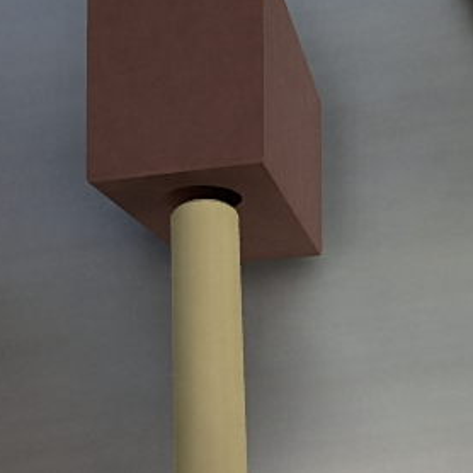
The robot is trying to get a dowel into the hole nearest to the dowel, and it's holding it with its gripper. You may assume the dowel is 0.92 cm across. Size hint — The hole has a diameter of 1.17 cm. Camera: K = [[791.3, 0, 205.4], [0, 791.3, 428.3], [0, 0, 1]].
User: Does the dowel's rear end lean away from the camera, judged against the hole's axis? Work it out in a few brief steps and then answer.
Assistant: If it were straight, the dowel would be seen about 72° from end-on
It's seen about 62° from end-on
Its rear end leans 72 - 62 = 10° towards the camera, so its leading end points away from the camera
Answer: No

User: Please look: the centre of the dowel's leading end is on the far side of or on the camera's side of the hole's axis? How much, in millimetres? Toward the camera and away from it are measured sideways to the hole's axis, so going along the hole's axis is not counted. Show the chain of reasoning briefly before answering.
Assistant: Leading end at [204, 214], hole at [202, 199]
Gap along the axis ≈ 5.1 mm
Pushed straight in, it lands at [204, 177]
Its miss has a component of 21.9 px towards the camera
Scale that way ≈ 2.49 px/mm
Offset = 21.9 / 2.49 = 8.8 mm
Answer: Camera's side, 8.8 mm

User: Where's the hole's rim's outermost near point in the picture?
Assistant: [202, 185]

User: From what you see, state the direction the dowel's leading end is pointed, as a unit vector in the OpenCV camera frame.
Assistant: [-0.02, -0.97, 0.23]

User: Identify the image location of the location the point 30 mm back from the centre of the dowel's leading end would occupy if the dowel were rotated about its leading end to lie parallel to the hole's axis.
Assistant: [204, 435]
